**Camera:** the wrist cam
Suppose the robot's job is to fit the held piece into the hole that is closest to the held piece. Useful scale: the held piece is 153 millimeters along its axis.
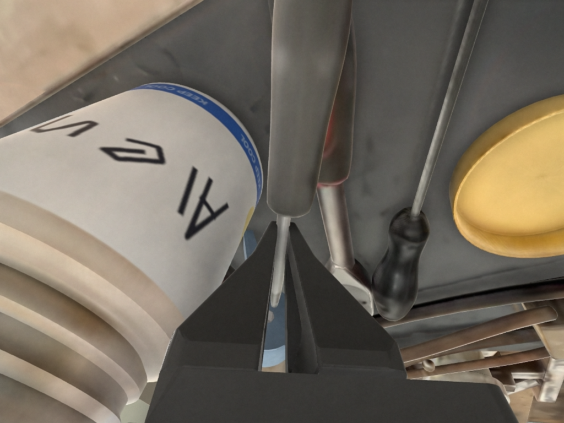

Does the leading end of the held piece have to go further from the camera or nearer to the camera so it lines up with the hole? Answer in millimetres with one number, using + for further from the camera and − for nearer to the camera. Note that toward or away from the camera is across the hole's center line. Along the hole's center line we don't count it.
-1.7
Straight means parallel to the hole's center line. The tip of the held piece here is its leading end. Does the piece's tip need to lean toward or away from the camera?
It needs to lean away from the camera.
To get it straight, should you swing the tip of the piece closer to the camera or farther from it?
farther
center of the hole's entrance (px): (266, 316)
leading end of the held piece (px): (274, 305)
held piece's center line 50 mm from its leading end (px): (282, 234)
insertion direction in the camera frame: [-0.08, 0.78, 0.62]
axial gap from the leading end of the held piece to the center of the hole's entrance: 9.1 mm
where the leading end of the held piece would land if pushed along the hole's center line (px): (273, 314)
